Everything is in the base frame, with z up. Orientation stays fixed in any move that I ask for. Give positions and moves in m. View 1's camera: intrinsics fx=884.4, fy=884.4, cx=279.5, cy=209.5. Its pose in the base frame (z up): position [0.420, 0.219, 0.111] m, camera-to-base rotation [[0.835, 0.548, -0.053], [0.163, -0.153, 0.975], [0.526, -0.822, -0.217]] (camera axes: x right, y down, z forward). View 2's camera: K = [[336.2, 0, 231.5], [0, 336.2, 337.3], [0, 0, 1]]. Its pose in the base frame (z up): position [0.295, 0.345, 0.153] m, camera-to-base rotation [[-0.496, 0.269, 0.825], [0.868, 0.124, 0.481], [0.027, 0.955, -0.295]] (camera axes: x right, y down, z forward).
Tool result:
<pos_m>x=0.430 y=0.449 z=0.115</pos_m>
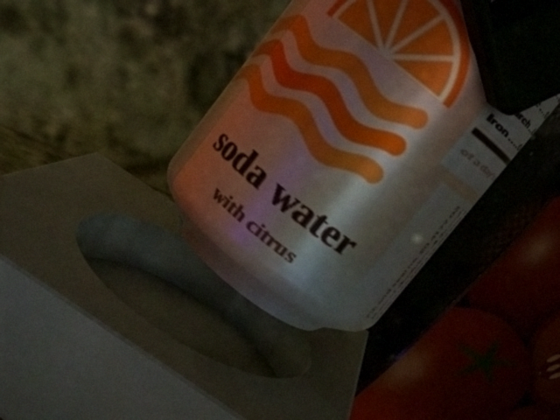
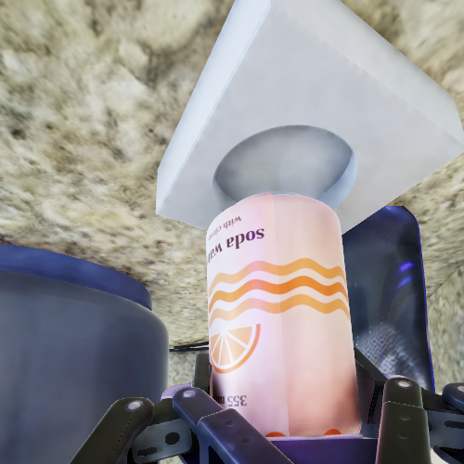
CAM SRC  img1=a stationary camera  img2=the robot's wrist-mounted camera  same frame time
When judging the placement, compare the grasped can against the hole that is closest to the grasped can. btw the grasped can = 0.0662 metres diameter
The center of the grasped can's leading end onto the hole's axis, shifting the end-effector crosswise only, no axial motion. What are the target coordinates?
x=0.421 y=0.451 z=0.115
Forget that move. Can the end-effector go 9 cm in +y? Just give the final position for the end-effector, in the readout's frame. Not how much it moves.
x=0.430 y=0.539 z=0.115
